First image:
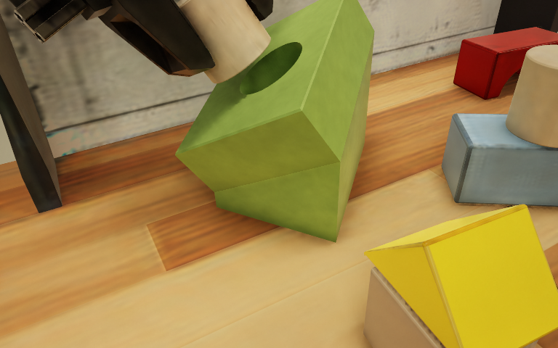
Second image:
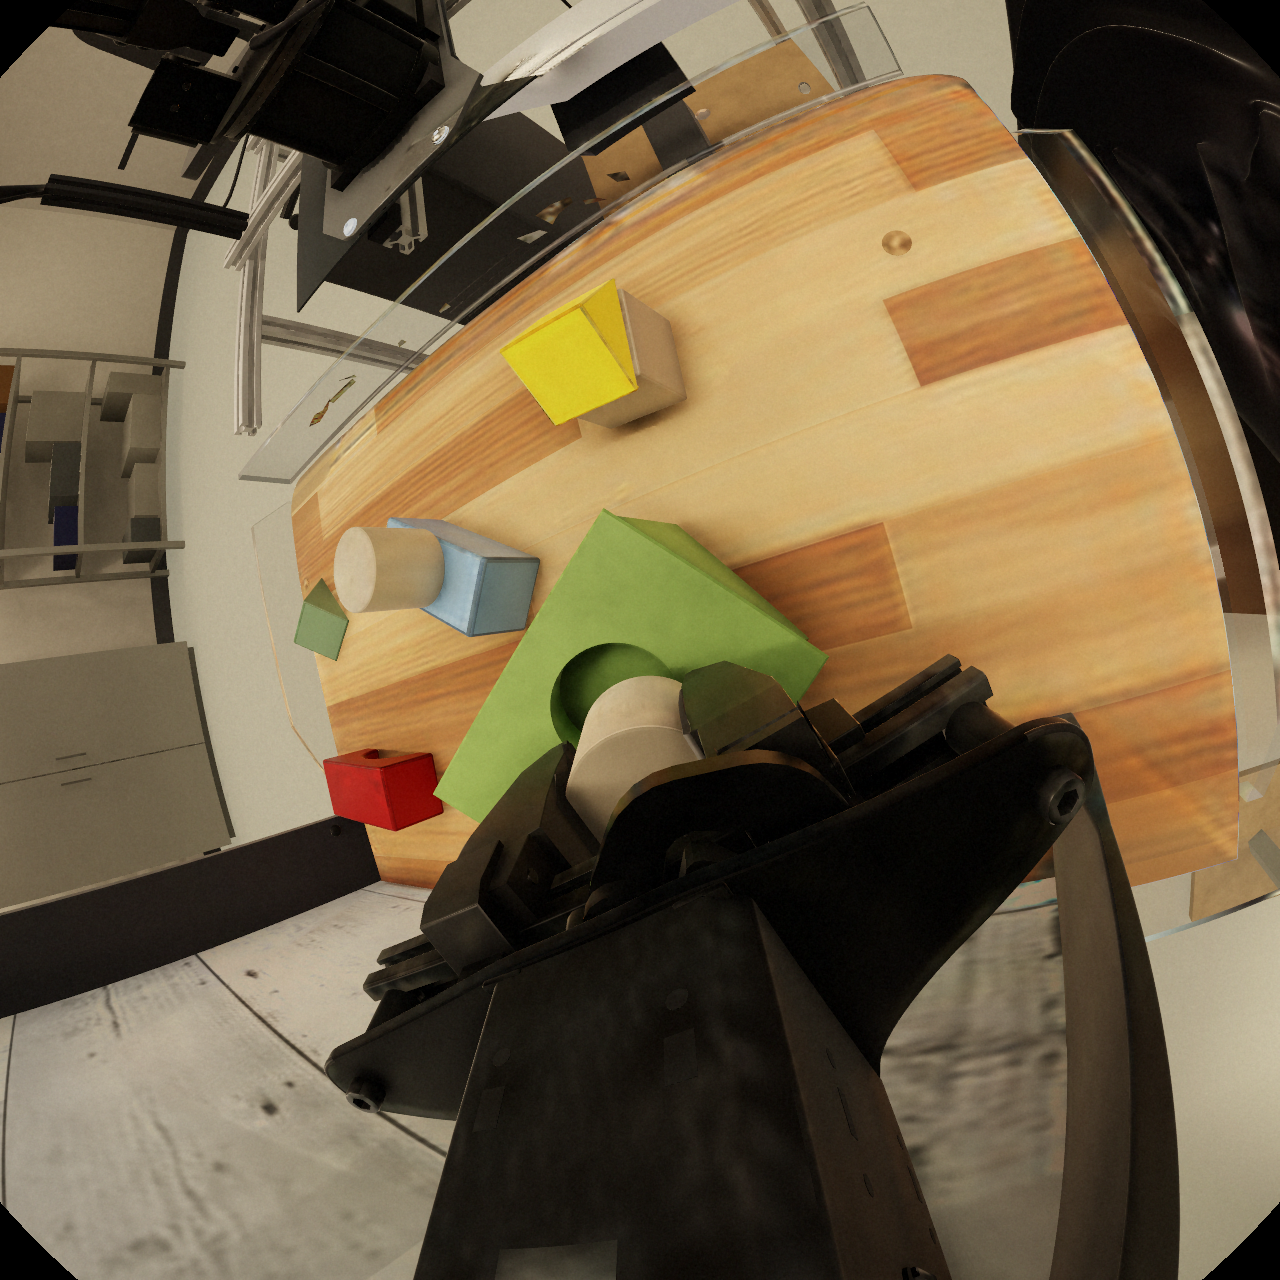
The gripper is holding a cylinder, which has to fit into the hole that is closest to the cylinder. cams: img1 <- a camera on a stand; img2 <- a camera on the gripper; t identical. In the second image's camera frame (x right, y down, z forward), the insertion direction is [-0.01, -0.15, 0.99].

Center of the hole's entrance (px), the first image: [270, 67]
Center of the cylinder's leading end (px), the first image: [241, 60]
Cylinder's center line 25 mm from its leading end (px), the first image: [199, 4]
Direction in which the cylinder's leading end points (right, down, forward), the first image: [0.56, 0.68, 0.47]
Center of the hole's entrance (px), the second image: [615, 708]
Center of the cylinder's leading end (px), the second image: [649, 739]
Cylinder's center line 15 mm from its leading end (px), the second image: [650, 769]
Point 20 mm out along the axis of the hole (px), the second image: [612, 735]
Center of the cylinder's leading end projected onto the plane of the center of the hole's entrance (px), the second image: [648, 728]
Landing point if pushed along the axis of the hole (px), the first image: [253, 75]
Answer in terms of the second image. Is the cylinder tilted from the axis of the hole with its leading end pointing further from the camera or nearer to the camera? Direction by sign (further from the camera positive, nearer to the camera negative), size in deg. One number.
-4
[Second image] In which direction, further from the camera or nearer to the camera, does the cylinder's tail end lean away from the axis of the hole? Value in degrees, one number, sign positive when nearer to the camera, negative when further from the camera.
-4
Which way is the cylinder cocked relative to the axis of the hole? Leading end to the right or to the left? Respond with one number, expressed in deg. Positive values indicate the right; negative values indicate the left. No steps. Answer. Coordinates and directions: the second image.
1
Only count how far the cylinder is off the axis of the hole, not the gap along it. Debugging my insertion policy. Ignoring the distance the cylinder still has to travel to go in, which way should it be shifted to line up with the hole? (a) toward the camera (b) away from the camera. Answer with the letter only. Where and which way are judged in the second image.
a
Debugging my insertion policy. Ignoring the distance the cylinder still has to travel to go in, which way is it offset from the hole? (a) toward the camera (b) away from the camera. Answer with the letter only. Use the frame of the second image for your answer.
b
